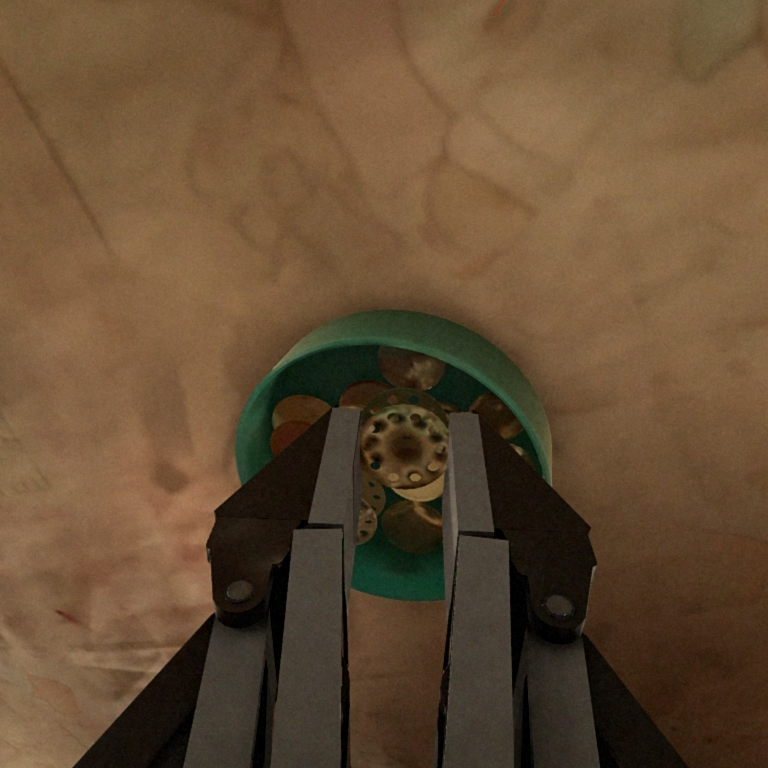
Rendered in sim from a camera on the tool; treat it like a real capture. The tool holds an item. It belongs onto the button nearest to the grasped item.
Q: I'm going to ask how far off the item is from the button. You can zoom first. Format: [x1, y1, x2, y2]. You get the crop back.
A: [310, 290, 510, 490]
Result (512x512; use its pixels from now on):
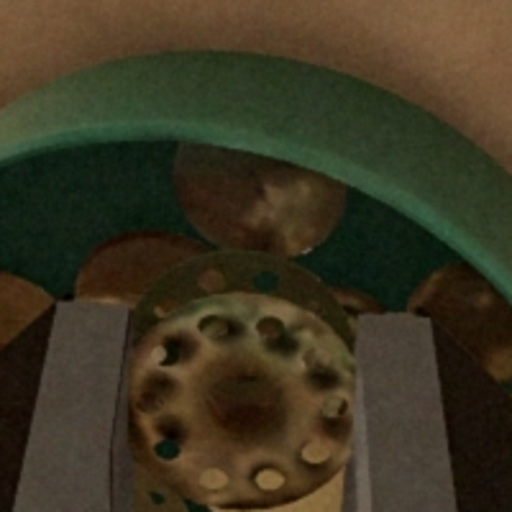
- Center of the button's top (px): (256, 188)
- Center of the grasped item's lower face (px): (239, 352)
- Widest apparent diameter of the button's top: 178 px
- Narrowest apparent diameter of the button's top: 151 px
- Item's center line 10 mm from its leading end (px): (237, 403)
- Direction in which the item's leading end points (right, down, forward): [0.04, -0.37, 0.93]
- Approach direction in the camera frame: [0.23, -0.50, 0.84]
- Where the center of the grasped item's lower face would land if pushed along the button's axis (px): (287, 225)
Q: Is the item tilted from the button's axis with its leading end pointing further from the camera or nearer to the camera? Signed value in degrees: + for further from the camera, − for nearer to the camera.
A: 12
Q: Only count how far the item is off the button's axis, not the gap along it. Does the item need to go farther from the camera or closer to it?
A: Closer to the camera, by 2.6 mm.
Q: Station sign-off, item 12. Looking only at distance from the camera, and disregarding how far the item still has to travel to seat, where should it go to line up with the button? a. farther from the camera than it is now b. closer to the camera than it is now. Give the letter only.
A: b
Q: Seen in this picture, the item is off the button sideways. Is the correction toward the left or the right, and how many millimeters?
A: Toward the left, 4.3 mm
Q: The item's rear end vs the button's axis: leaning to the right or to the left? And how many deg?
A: 8° right
